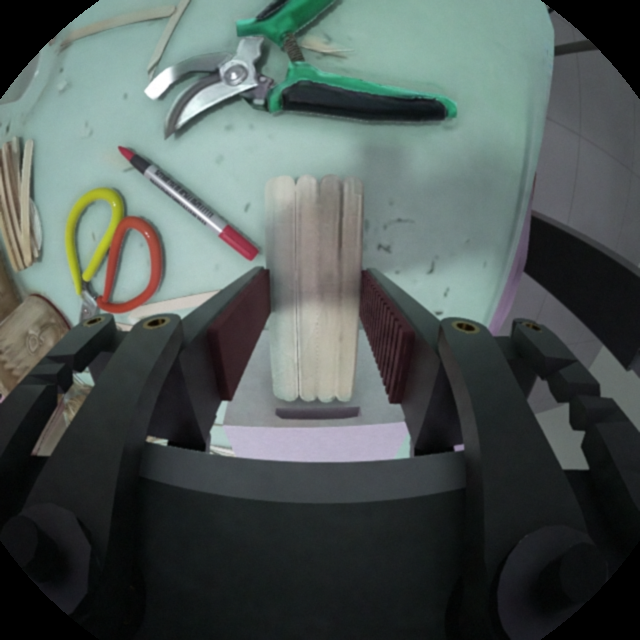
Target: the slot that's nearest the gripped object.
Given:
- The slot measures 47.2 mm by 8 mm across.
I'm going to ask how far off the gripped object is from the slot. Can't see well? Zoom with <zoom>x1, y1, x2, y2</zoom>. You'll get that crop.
<zoom>160, 60, 550, 450</zoom>
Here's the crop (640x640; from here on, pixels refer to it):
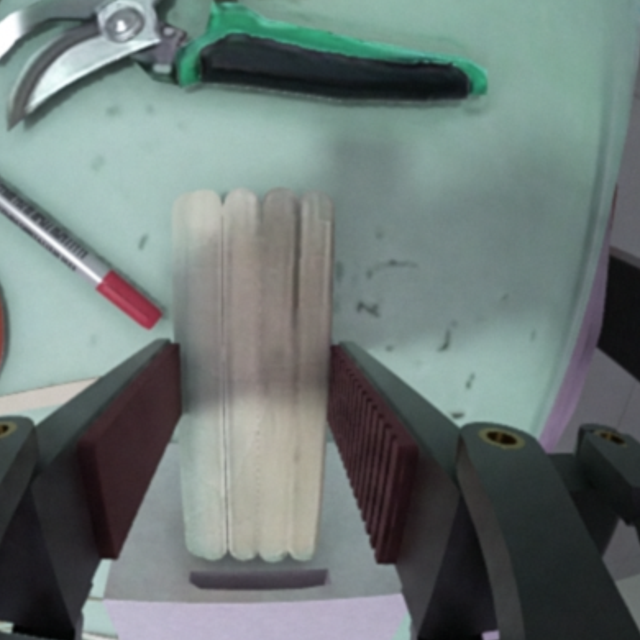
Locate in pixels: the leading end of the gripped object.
(252, 557)
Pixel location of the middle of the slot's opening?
(260, 580)
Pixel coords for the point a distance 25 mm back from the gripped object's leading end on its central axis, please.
(252, 492)
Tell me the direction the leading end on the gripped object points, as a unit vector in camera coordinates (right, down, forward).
[-0.01, 0.95, 0.32]
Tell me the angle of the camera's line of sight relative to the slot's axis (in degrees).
35
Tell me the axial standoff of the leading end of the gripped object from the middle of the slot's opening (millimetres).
3
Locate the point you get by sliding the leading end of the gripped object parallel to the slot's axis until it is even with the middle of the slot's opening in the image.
(252, 563)
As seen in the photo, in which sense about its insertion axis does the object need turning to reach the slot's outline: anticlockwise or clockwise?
anticlockwise
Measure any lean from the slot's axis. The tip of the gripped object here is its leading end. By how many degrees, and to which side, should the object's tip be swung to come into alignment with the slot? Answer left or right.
2 degrees, left
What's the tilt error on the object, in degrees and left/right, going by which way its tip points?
2° right
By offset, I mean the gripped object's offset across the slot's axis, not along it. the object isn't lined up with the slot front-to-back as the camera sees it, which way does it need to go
forward, toward the camera
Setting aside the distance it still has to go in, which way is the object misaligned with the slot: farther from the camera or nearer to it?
Farther
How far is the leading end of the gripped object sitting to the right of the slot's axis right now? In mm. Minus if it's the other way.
-3
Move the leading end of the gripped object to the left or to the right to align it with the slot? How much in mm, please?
3 mm right
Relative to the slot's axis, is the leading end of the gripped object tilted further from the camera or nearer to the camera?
Nearer
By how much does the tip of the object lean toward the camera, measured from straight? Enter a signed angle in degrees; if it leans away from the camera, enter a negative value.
16°
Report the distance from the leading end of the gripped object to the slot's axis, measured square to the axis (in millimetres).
8
